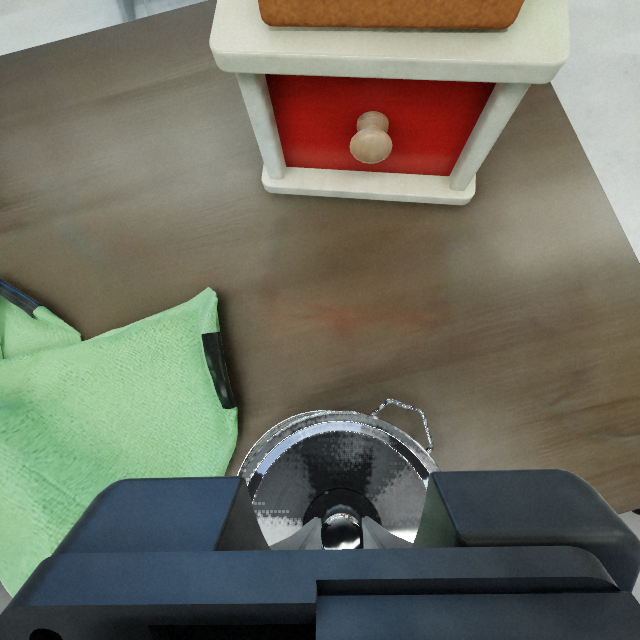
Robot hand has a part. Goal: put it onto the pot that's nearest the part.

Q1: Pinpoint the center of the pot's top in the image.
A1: (325, 508)

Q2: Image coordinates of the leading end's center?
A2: (341, 530)

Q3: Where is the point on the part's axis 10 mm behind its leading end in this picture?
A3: (342, 537)

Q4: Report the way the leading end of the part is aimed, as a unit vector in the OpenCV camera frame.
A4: [0.05, 0.30, 0.95]

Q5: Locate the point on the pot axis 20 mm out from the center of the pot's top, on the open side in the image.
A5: (323, 522)

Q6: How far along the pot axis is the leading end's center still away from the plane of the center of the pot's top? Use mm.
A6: 34.4 mm

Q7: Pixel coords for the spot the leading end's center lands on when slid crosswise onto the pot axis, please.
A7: (322, 534)

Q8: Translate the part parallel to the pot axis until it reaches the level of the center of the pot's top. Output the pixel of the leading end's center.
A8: (341, 505)

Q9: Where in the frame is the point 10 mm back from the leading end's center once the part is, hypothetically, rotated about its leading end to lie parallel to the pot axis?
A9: (342, 540)

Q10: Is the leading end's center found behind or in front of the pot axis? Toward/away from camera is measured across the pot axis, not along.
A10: In front

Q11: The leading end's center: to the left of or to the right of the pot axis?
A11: Right

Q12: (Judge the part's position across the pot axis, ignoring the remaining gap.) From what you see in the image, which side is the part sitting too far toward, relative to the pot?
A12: The right

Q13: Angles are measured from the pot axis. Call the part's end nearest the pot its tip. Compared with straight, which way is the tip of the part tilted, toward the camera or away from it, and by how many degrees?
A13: Away from the camera, 6°

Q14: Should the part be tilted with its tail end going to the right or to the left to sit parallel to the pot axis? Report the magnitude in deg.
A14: 0 degrees
